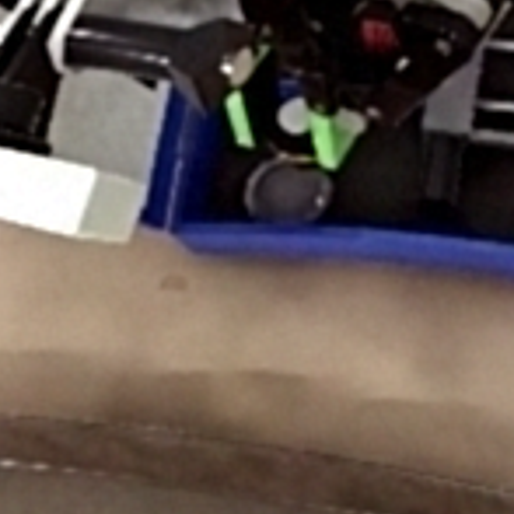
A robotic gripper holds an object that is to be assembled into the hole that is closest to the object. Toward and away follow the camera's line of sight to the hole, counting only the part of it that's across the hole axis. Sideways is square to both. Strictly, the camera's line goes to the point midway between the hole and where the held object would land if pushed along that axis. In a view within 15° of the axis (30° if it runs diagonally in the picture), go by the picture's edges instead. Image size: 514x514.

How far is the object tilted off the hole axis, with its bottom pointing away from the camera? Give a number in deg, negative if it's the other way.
-1
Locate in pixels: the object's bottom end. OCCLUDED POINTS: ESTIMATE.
(311, 140)
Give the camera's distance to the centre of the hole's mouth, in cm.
37.7 cm
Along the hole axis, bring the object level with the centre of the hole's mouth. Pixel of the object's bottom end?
(326, 177)
